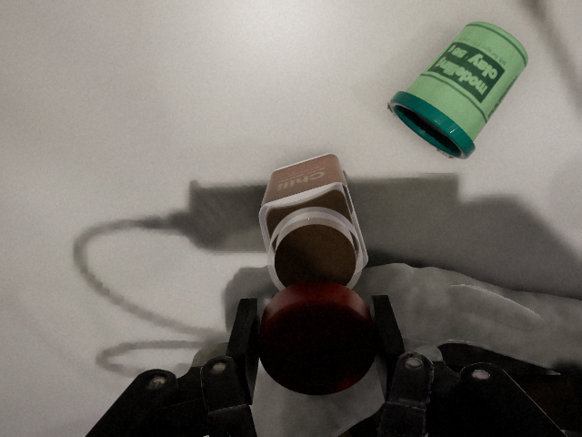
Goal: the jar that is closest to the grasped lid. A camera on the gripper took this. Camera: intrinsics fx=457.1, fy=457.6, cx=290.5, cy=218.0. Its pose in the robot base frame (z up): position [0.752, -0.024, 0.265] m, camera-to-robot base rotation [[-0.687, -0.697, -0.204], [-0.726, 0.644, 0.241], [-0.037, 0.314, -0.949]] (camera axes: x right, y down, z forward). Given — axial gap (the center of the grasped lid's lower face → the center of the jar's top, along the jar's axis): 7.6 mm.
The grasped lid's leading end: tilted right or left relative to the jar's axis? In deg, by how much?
0 deg
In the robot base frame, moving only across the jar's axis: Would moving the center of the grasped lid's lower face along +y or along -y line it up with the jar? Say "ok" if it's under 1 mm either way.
-y
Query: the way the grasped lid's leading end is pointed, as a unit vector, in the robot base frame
[0.06, -0.05, -1.00]
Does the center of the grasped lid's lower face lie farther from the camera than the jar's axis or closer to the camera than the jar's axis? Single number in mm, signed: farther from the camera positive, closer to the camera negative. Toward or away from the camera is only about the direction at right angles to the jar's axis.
25
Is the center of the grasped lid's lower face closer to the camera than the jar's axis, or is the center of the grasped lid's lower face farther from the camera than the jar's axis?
farther
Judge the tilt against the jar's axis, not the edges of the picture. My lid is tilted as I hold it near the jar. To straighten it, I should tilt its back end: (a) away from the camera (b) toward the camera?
b
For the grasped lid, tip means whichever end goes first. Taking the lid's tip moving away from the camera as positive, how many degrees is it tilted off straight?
-4°
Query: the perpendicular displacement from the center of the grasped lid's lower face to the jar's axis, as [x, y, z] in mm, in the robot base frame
[18.4, -16.4, 0.0]
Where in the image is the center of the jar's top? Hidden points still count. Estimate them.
[315, 262]
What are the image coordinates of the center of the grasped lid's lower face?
[316, 327]
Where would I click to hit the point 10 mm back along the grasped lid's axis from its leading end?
[316, 343]
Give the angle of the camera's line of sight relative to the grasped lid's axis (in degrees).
36
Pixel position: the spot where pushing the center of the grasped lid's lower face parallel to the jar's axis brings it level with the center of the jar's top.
[315, 317]
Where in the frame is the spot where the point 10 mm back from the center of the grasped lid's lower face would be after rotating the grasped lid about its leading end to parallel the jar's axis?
[316, 341]
